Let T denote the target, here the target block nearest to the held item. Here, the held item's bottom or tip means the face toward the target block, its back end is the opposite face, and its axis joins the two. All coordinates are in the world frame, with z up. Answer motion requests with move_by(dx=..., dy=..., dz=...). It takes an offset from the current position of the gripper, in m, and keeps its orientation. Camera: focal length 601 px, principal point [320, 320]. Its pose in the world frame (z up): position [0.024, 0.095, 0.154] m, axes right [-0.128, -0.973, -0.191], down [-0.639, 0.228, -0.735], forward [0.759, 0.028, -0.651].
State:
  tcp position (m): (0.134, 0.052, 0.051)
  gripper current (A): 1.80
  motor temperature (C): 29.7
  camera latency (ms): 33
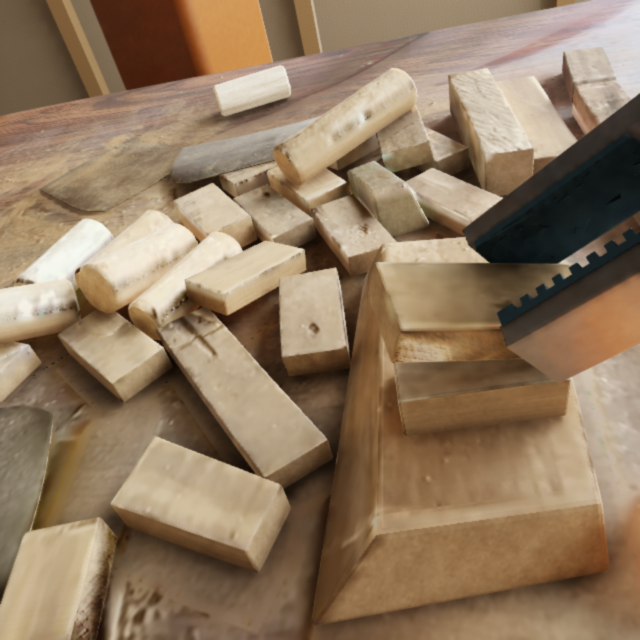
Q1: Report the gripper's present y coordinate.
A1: 0.052 m
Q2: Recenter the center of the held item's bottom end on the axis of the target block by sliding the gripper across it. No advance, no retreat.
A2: move_by(dx=0.000, dy=0.000, dz=0.000)
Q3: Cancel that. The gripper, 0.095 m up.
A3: move_by(dx=0.000, dy=0.000, dz=0.095)
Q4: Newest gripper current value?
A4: 1.80 A
